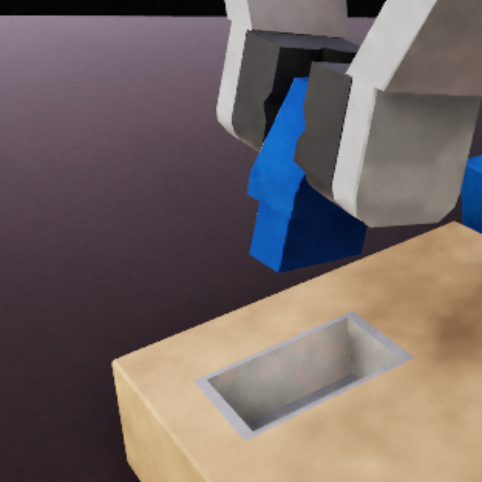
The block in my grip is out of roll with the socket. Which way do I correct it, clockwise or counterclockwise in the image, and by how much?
Clockwise, by 12°.
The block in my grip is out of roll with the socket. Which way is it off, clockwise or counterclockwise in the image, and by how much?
Counterclockwise, by 12°.
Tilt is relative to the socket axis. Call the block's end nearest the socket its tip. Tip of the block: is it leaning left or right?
Left.
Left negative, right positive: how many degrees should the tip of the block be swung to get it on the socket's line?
17°
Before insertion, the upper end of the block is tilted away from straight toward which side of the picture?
Right
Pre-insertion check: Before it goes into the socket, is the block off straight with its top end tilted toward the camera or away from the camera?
Its top end is tilted 4° away from the camera.
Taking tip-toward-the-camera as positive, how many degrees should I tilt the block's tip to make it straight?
-4 degrees
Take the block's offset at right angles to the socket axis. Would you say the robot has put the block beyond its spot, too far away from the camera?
Yes
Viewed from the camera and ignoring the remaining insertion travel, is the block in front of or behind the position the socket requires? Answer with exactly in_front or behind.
behind
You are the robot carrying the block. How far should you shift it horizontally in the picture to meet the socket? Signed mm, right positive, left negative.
-2.1 mm
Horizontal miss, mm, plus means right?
2.1 mm
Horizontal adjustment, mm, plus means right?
-2.1 mm
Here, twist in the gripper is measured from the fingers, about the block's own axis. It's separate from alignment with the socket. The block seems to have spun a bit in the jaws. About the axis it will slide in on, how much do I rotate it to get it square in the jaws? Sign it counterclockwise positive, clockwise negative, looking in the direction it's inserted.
-12°
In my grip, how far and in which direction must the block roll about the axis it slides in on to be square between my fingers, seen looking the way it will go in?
12° clockwise
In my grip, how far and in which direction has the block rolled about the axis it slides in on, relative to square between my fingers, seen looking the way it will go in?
12° counterclockwise
